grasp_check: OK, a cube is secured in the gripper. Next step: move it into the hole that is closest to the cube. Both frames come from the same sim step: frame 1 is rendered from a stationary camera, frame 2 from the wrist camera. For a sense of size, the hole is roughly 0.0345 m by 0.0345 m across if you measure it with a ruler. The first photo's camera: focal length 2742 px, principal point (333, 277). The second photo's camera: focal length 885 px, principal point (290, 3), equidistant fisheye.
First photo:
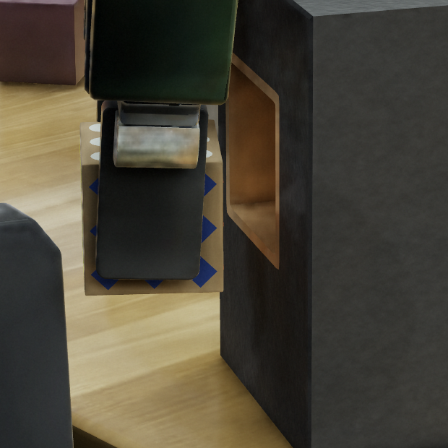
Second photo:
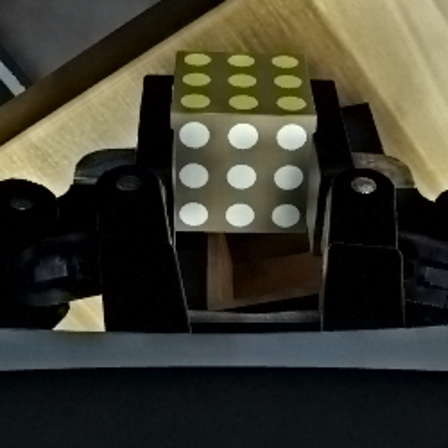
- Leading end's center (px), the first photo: (219, 204)
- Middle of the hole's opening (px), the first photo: (251, 156)
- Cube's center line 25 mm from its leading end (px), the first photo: (103, 207)
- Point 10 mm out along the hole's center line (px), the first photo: (207, 160)
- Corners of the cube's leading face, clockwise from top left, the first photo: (215, 118), (223, 161), (224, 292), (215, 244)
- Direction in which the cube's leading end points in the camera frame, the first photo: [0.99, -0.03, 0.10]
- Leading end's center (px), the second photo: (237, 195)
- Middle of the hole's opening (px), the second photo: (292, 240)
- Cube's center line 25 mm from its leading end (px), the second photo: (241, 99)
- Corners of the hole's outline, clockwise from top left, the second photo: (217, 210), (356, 185), (378, 274), (218, 302)
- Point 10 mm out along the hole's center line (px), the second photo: (285, 205)
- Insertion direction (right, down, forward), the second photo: [0.16, 0.91, 0.38]
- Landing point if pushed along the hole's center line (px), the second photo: (246, 231)
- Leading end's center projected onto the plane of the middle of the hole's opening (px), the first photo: (266, 199)
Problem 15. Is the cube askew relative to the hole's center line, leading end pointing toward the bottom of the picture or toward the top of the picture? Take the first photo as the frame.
Down
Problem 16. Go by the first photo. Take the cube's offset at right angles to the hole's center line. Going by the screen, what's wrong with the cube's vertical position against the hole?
It's low
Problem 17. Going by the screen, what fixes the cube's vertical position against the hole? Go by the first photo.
Bring it higher
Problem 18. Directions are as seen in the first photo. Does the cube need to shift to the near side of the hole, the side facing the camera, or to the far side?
far
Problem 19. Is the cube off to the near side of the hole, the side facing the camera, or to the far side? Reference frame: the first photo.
near
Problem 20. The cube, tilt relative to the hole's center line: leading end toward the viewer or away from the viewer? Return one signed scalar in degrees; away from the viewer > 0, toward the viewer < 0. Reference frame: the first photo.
-12
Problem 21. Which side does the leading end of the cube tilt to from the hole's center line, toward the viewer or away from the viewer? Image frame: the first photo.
Toward
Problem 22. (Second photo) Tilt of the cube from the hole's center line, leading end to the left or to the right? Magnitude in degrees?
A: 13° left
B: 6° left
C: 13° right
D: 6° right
A
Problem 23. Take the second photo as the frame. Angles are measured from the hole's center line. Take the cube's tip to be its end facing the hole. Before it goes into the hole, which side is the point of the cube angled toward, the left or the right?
It's angled toward the left.
